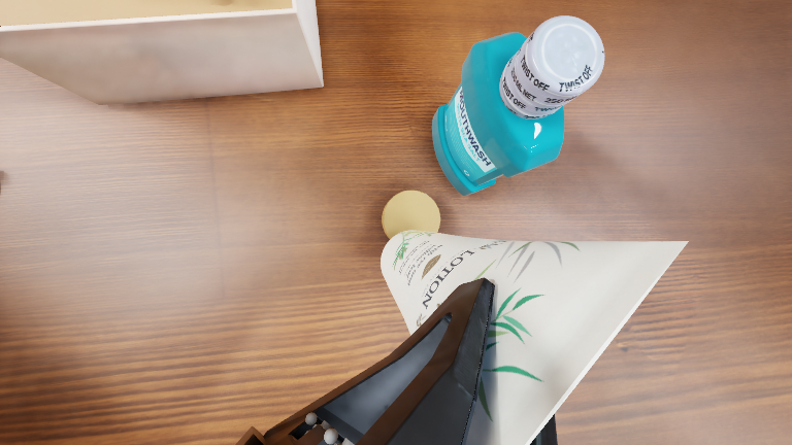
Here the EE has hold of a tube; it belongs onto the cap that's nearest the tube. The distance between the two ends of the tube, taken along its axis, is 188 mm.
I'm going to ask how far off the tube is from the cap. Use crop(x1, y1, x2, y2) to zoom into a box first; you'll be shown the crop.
crop(290, 120, 550, 380)
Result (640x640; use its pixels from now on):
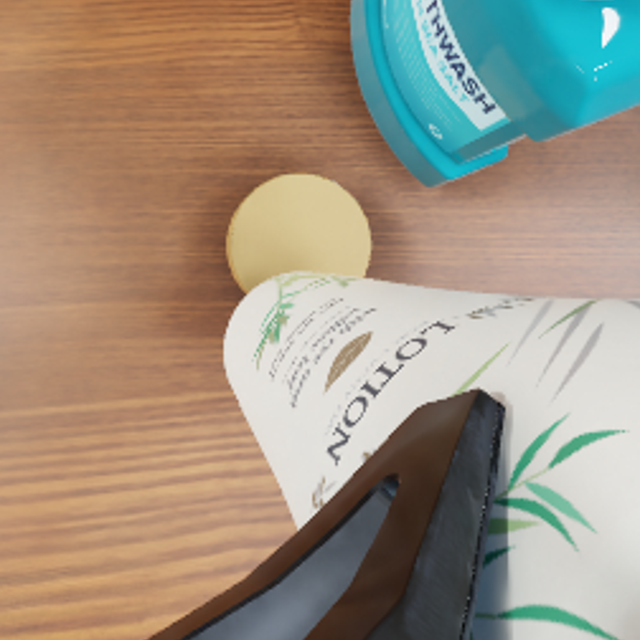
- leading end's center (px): (301, 349)
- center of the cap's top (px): (301, 243)
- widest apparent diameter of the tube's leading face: 156 px
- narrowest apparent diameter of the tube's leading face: 151 px
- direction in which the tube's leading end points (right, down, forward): [-0.16, -0.02, 0.99]
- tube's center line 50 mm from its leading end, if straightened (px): (327, 364)
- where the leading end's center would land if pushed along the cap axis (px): (295, 345)
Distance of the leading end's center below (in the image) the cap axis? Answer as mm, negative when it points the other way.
33.4
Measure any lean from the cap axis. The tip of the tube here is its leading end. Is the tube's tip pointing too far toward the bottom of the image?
No
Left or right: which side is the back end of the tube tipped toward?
Right
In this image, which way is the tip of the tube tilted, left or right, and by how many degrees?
Left, 5 degrees
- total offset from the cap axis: 33.4 mm
